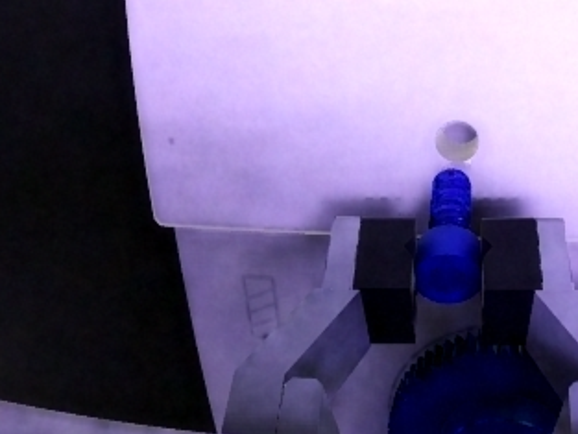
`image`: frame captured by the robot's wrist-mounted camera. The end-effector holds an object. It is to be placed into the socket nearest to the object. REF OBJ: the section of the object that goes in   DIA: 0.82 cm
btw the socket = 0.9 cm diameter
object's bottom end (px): (452, 184)
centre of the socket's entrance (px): (457, 142)
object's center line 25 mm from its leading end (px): (449, 266)
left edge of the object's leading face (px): (432, 181)
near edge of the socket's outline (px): (461, 121)
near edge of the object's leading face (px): (456, 168)
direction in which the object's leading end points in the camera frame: [0.07, -0.58, 0.81]
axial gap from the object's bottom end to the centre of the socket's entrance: 2 mm
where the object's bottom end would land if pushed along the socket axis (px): (452, 181)
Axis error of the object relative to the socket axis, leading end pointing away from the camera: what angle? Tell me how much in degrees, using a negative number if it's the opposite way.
-16
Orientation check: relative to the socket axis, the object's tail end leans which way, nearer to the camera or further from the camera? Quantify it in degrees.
further, 16°
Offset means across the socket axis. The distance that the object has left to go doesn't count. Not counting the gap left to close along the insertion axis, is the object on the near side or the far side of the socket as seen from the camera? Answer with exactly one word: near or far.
far
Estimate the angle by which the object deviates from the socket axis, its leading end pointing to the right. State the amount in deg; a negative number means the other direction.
-6
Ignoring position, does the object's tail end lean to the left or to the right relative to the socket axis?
right
